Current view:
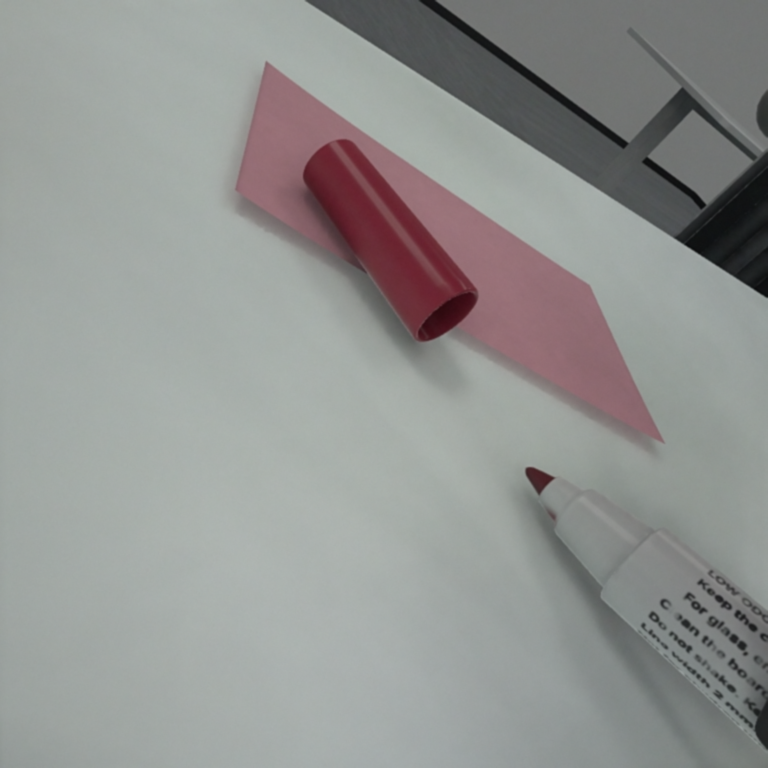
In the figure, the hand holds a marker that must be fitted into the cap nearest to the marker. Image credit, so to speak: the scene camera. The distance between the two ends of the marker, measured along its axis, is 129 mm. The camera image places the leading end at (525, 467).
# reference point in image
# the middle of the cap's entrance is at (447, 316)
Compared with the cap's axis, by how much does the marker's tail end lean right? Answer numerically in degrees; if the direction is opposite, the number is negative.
12
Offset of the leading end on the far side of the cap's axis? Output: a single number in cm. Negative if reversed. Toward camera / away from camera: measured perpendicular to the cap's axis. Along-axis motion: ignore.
0.2
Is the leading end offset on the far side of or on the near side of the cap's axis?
far side
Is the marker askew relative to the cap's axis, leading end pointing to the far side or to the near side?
far side
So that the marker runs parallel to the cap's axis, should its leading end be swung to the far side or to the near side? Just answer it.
near side
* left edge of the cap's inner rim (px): (419, 338)
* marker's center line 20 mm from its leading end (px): (609, 541)
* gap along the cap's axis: 3.2 cm
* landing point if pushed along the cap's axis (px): (427, 337)
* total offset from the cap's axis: 0.6 cm
